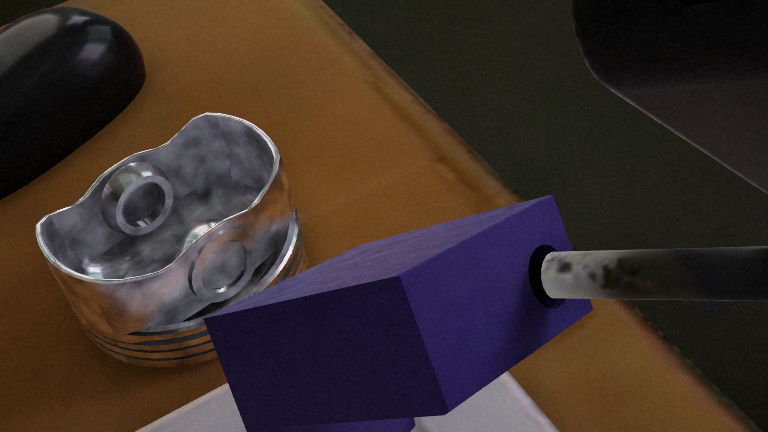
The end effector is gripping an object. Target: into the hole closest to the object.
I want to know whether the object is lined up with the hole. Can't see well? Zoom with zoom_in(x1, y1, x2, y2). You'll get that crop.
zoom_in(430, 140, 720, 430)
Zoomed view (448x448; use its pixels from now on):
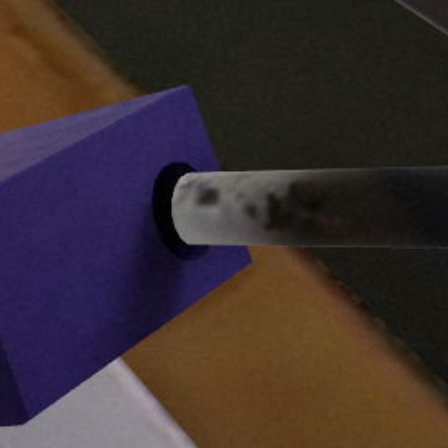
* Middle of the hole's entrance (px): (184, 211)
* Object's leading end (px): (190, 208)
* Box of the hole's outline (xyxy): [151, 161, 215, 260]
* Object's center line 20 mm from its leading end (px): (335, 207)
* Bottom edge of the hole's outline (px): (194, 261)
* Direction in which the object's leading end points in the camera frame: [-0.71, 0.05, 0.70]
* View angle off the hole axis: 53 degrees
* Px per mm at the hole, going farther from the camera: 4.8
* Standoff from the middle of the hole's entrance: 2.9 mm
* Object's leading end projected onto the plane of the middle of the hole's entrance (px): (172, 212)
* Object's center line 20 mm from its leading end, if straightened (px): (329, 182)

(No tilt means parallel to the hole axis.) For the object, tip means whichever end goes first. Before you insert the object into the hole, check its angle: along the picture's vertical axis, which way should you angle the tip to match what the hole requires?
Down

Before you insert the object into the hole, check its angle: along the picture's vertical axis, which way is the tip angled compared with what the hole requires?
Up

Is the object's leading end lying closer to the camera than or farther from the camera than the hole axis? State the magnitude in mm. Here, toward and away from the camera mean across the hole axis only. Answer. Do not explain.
2.4 mm closer

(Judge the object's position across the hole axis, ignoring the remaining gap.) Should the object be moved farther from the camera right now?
Yes
